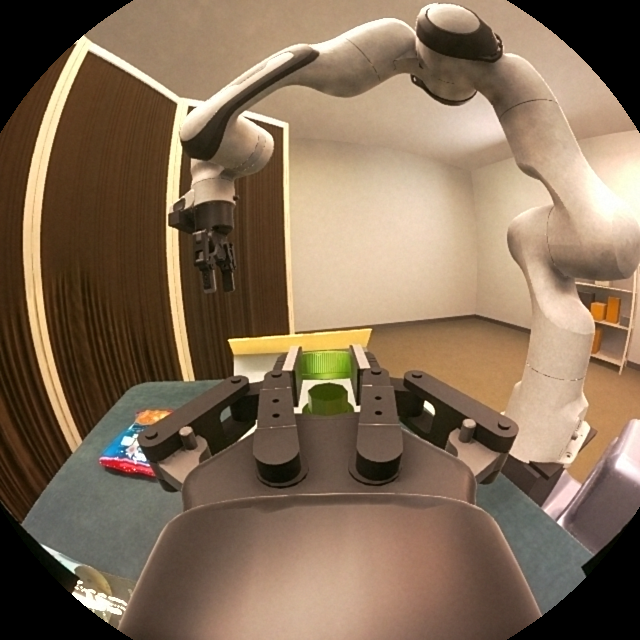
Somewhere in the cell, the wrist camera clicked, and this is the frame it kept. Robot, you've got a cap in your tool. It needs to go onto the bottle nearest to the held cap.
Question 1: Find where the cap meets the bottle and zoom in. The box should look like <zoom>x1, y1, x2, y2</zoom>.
<zoom>270, 320, 370, 420</zoom>
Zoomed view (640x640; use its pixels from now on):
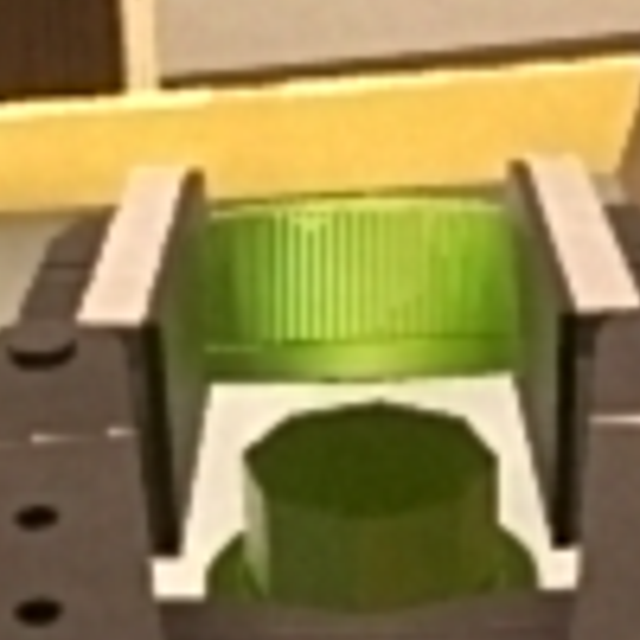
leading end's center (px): (362, 381)
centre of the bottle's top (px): (369, 455)
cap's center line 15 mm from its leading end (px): (356, 223)
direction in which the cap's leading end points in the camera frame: [0.03, 0.97, -0.24]
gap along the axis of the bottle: 0.0080 m
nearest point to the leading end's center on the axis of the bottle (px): (367, 381)
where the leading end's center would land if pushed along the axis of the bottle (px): (364, 455)
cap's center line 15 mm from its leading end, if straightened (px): (357, 232)
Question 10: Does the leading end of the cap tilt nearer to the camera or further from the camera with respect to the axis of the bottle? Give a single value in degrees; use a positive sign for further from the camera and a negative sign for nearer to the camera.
-26
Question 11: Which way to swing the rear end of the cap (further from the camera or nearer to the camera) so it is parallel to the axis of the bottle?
nearer
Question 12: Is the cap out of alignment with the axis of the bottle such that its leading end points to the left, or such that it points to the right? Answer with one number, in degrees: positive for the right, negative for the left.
0
